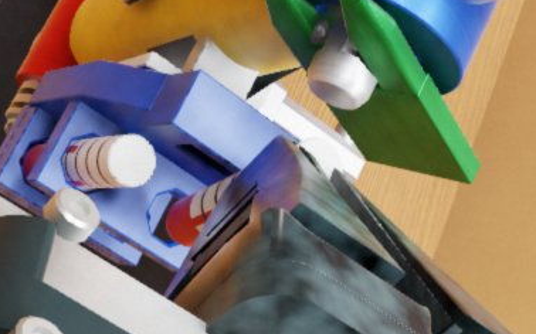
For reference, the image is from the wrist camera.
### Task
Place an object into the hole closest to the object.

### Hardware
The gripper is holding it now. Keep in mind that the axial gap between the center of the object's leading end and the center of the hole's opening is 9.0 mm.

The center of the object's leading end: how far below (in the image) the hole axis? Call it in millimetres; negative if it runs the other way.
1.5
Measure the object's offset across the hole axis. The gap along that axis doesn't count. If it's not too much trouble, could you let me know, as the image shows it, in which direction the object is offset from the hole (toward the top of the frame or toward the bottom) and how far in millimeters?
Toward the bottom of the frame, 1.5 mm
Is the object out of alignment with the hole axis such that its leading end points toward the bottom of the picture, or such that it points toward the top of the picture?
down
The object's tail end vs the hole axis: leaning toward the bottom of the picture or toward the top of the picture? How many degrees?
12.6° up
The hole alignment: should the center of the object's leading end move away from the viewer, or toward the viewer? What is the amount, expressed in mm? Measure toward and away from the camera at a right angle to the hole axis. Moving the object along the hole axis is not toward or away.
2.6 mm away
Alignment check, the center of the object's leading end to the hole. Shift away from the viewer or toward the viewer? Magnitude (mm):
2.6 mm away
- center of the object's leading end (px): (182, 226)
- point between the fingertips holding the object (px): (280, 178)
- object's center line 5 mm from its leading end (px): (194, 220)
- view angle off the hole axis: 26.9°
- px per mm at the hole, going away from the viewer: 4.7
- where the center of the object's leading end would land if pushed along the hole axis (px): (160, 225)
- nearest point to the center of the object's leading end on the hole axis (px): (194, 218)
